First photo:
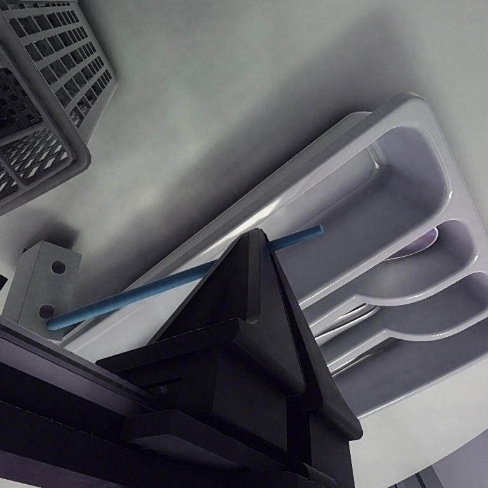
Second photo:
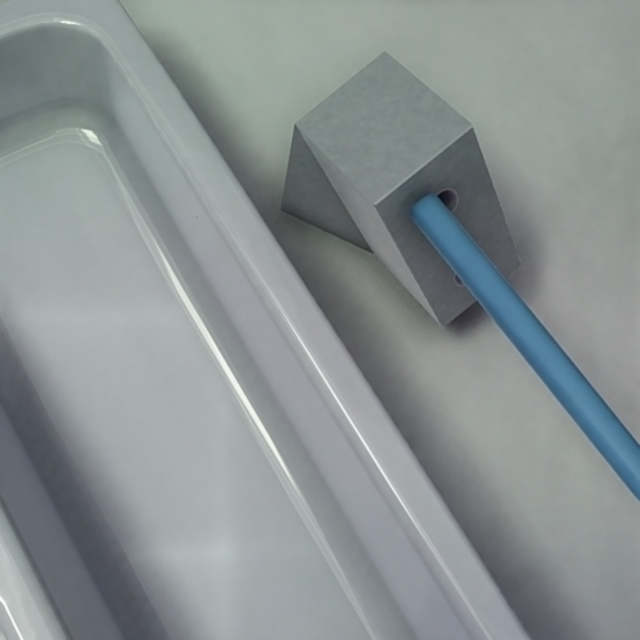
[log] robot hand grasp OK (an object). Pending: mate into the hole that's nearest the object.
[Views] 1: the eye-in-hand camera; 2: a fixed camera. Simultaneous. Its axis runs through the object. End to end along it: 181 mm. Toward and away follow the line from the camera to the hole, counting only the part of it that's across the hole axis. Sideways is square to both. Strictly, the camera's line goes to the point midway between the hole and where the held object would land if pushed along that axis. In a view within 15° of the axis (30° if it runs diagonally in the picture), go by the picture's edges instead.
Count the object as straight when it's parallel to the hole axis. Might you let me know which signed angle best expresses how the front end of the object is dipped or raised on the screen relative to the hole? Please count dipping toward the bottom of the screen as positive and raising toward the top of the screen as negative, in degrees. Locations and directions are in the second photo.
-6°

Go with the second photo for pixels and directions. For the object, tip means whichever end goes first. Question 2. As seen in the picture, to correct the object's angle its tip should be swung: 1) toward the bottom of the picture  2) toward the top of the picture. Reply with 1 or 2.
1

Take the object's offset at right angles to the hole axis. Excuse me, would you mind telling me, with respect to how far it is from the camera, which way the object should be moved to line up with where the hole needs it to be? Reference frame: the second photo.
Farther from the camera

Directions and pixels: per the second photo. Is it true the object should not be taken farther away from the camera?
No

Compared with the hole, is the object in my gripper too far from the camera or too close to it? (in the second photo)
It's too close to the camera.
